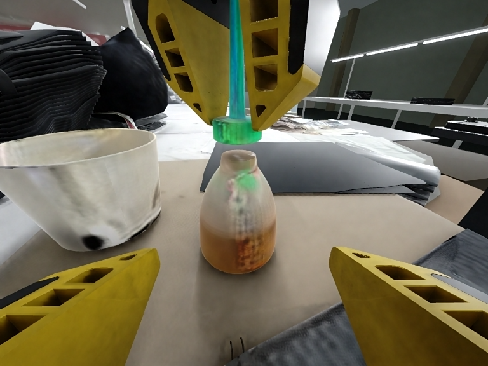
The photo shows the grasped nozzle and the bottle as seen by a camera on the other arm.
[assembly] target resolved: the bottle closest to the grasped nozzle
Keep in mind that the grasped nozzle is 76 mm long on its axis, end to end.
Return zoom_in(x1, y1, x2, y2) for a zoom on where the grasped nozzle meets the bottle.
zoom_in(90, 0, 360, 270)
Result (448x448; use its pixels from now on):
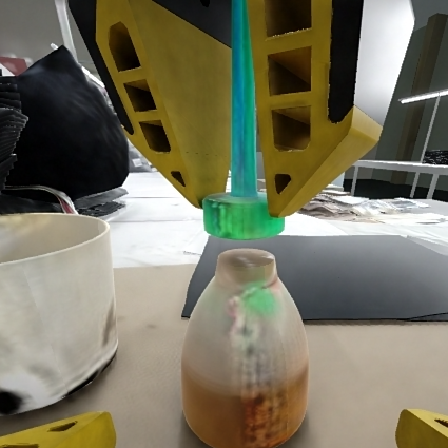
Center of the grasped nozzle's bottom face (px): [244, 229]
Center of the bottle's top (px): [246, 256]
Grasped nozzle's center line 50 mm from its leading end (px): [241, 70]
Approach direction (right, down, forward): [-0.02, 0.88, 0.48]
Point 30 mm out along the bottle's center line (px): [247, 180]
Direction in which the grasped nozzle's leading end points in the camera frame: [0.00, 0.87, 0.49]

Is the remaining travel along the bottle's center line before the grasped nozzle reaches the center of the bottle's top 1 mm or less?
No
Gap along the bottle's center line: 12.0 mm
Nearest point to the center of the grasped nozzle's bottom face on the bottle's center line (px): [246, 228]
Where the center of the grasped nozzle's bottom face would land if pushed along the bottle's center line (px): [244, 257]

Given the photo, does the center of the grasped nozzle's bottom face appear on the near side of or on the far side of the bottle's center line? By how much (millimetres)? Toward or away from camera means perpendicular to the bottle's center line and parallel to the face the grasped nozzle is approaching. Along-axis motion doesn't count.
Near side, 1.3 mm

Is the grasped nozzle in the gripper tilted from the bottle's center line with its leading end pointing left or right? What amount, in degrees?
Right, 1 degree

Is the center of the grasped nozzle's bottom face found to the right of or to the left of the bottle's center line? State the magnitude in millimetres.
Left, 0.9 mm

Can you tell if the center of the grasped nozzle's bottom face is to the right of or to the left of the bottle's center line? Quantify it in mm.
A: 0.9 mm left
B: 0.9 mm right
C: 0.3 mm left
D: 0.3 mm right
A

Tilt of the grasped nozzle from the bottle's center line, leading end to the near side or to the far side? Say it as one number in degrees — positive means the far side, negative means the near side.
1
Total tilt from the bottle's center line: 2 degrees
